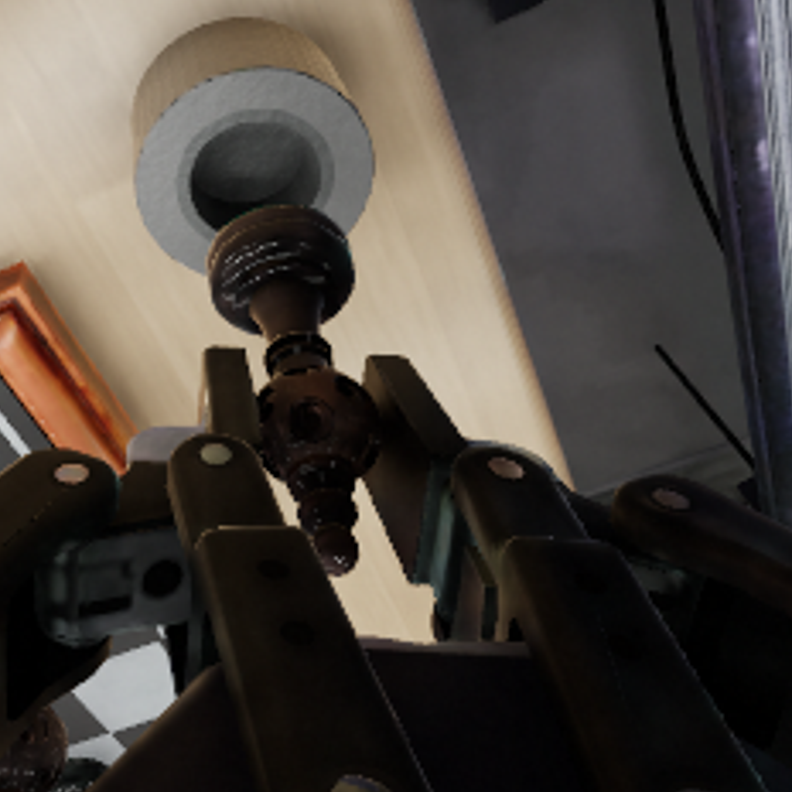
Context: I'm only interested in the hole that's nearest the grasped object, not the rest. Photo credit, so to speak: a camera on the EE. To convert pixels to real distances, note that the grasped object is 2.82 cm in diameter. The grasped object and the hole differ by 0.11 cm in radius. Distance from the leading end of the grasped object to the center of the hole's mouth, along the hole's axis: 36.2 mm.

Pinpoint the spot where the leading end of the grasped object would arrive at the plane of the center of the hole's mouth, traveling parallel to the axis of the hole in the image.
[252, 174]
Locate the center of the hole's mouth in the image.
[254, 182]
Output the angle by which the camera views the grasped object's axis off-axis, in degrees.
41.9°
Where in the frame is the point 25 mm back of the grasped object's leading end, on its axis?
[295, 349]
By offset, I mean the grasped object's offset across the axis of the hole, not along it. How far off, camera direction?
2.1 mm too close to the camera.
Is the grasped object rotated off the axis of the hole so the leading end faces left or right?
Right
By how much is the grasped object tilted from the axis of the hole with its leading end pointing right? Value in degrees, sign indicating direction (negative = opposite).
3.4
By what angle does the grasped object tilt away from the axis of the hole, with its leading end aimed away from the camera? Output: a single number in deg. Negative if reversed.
-8.8
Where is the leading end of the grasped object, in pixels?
[276, 257]
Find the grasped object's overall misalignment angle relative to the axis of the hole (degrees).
9.4°
